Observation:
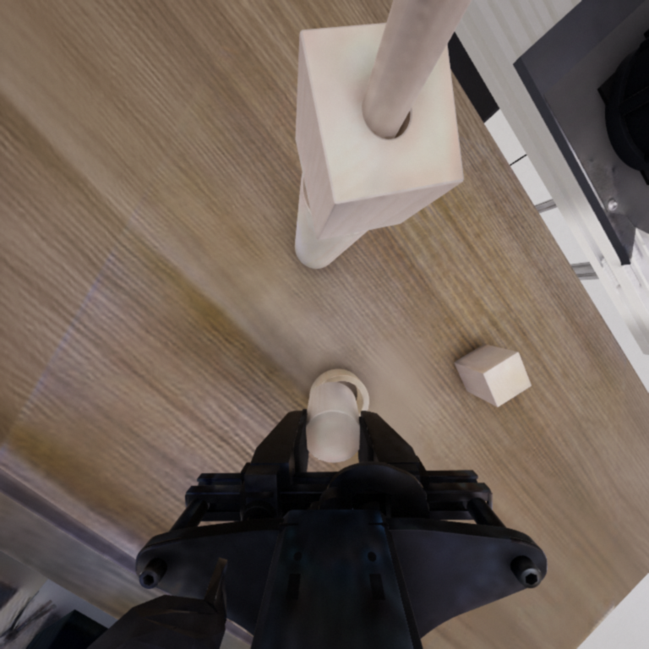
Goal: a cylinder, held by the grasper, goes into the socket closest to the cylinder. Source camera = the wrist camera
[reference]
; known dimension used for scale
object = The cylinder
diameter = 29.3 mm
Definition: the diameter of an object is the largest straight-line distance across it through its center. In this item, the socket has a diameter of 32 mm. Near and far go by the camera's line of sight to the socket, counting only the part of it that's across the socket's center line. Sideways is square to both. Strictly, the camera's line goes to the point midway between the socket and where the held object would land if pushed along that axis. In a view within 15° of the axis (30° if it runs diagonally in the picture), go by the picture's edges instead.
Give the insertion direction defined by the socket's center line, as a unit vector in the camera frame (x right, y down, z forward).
[-0.15, -0.11, 0.98]
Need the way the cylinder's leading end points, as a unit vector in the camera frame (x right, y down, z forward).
[0.02, -0.20, 0.98]
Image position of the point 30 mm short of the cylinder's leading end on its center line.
(333, 436)
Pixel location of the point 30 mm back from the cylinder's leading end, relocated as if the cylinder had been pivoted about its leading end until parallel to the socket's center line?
(343, 431)
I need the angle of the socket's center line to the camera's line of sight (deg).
28 degrees
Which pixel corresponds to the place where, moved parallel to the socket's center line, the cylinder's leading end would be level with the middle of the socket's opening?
(327, 392)
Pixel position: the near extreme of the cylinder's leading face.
(322, 383)
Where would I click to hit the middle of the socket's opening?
(340, 403)
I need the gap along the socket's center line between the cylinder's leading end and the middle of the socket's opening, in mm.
17.6 mm
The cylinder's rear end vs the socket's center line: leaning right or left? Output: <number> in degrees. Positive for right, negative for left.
-11
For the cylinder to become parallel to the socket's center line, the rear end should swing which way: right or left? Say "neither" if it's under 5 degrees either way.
Right
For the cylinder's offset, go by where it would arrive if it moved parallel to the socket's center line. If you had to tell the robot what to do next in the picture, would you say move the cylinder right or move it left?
I'd say move it right.
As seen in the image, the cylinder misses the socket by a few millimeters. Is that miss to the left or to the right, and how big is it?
To the left, 5.1 mm
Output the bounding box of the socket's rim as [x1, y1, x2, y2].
[317, 381, 363, 425]
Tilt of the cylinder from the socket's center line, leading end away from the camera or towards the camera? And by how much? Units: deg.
Towards, 1 degree
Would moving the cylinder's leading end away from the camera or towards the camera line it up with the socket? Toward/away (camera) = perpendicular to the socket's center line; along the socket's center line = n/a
Away
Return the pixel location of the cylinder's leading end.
(332, 403)
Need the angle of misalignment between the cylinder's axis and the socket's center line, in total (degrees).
11 degrees
